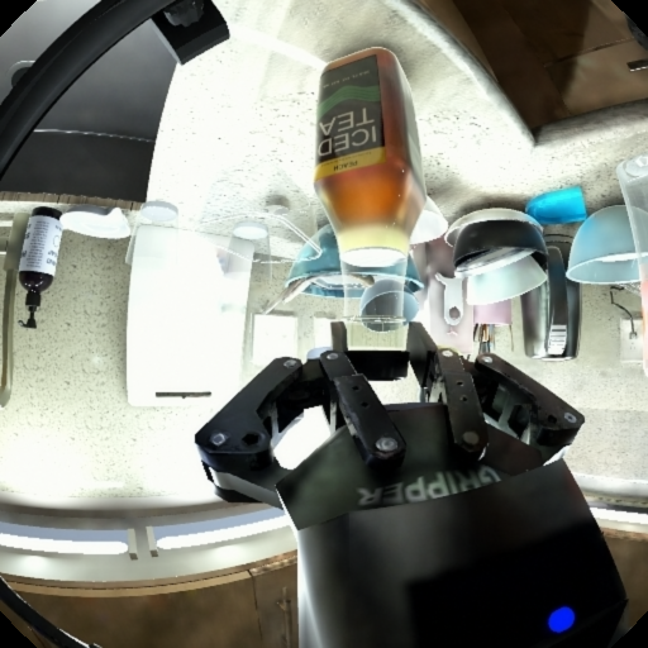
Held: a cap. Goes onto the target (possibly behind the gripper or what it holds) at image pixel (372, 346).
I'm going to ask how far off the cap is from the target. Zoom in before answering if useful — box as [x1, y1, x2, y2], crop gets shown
[300, 290, 430, 420]
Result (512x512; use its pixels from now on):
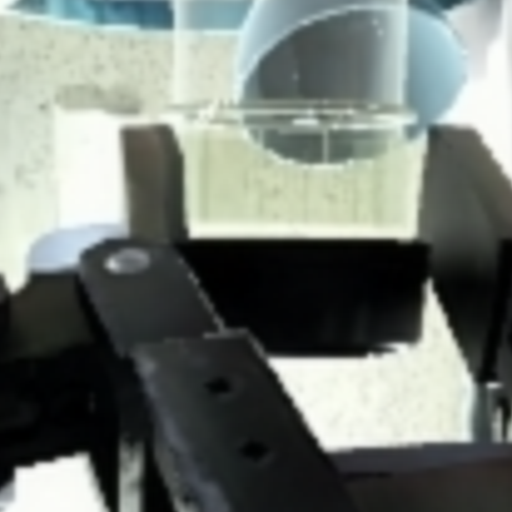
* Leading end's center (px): (295, 241)
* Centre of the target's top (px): (284, 223)
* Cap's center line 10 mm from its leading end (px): (294, 310)
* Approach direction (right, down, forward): [0.03, -1.00, 0.06]
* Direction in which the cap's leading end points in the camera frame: [0.03, -0.99, 0.12]
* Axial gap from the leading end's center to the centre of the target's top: 2.6 mm
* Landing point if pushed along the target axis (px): (296, 223)

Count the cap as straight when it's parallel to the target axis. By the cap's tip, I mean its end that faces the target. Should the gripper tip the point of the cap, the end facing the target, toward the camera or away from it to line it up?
Toward the camera
